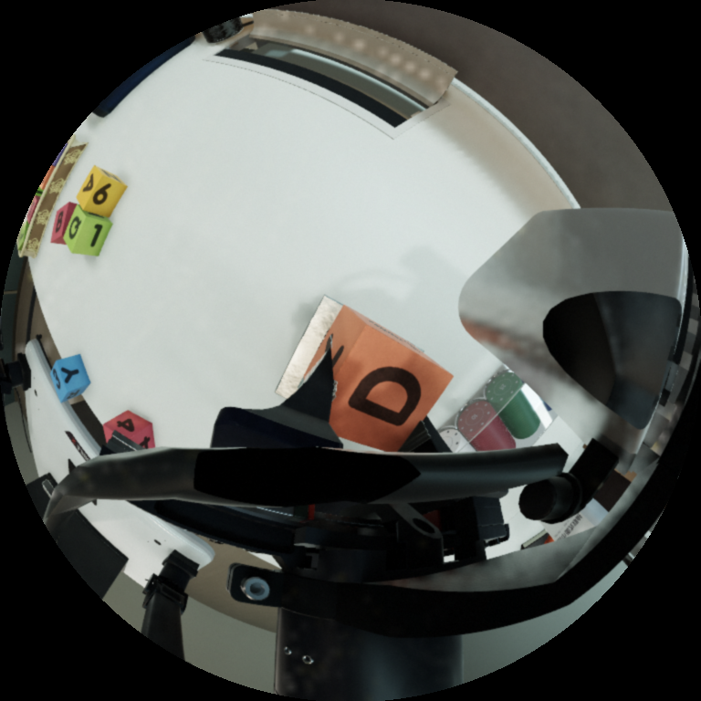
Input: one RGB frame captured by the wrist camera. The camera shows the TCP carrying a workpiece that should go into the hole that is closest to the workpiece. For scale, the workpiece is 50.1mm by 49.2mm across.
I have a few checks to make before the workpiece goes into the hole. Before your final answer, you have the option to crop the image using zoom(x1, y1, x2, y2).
zoom(220, 190, 480, 450)
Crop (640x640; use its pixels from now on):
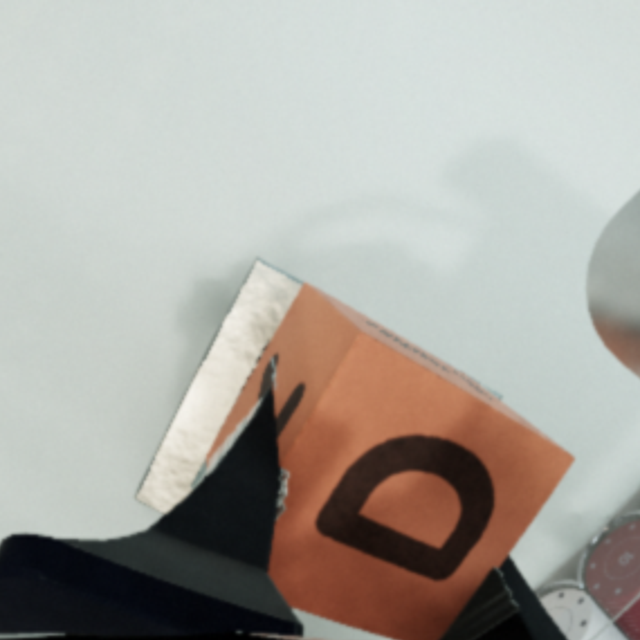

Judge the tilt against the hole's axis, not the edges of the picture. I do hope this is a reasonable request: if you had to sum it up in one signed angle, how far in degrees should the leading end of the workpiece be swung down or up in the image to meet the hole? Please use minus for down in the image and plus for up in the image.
-9°

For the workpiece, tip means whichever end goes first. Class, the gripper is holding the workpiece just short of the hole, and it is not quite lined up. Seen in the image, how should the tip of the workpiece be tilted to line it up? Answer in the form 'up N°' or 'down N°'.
down 9°

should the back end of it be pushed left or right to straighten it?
left

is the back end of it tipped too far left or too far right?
right

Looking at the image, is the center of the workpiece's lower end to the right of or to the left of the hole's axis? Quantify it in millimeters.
Right, 8.1 mm

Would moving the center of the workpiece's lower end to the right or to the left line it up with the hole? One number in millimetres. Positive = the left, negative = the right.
8.1

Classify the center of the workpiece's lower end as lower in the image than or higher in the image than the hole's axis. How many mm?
Higher, 17.0 mm

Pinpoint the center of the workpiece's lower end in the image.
(340, 415)

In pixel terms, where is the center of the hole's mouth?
(307, 456)

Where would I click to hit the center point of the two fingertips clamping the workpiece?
(354, 447)

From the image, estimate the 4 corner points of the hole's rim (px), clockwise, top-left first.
(270, 335), (428, 422), (342, 563), (189, 487)

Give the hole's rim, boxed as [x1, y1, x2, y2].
[189, 335, 428, 563]

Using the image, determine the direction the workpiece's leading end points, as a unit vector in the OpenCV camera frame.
[-0.19, -0.33, 0.92]

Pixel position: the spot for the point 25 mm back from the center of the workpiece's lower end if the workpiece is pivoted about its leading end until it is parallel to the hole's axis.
(347, 441)

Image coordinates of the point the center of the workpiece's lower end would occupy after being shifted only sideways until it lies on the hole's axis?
(308, 480)

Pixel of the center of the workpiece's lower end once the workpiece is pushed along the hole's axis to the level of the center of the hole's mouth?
(335, 398)
